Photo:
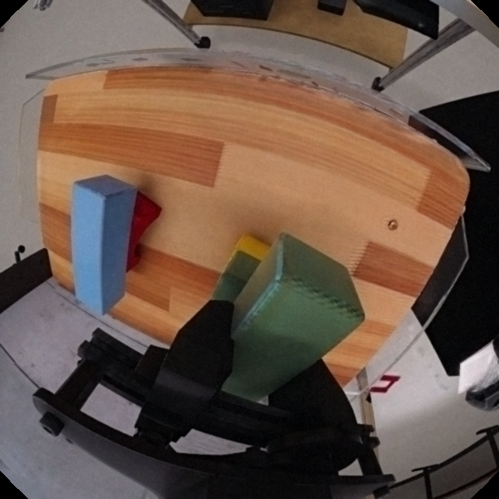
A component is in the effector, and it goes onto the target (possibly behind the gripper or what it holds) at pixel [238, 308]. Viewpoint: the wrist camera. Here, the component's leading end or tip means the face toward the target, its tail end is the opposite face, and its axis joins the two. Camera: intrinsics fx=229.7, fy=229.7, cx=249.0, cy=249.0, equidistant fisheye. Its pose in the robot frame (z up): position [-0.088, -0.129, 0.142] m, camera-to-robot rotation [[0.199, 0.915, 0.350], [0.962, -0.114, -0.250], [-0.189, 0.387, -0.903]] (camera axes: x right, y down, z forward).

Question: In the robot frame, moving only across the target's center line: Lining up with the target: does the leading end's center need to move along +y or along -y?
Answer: -y
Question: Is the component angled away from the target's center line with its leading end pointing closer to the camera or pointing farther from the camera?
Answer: Closer
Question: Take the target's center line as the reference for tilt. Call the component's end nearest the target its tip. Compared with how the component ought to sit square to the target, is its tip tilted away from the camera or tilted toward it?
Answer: Toward it
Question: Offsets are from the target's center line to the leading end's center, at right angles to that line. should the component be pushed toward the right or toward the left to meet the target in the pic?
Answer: toward the left
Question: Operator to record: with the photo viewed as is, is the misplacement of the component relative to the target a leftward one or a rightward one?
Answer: Rightward
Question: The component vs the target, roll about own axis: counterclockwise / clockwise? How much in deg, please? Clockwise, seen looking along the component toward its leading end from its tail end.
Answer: Clockwise, 8°
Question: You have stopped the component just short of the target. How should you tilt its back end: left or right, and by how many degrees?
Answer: Left, 4°
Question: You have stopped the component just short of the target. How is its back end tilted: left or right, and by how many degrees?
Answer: Right, 4°
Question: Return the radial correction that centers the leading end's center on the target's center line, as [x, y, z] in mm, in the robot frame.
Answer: [-2.8, -10.7, 0.0]
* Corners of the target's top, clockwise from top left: (219, 271), (279, 297), (255, 338), (203, 315)
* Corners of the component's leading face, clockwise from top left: (282, 228), (348, 266), (244, 373), (197, 354)
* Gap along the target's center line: 7.9 mm
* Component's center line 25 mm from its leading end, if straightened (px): (248, 364)
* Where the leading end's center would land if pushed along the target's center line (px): (261, 311)
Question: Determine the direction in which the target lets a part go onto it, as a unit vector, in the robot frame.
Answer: [0.00, 0.00, -1.00]
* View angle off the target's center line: 40°
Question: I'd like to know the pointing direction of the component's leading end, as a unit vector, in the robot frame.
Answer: [-0.08, -0.05, -1.00]
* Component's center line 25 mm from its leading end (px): (252, 368)
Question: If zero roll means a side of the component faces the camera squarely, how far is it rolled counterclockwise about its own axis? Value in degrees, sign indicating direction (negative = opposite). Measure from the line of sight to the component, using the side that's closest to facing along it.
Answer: -24
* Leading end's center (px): (258, 322)
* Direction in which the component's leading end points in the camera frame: [0.13, -0.45, 0.88]
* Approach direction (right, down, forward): [0.19, -0.39, 0.90]
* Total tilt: 5°
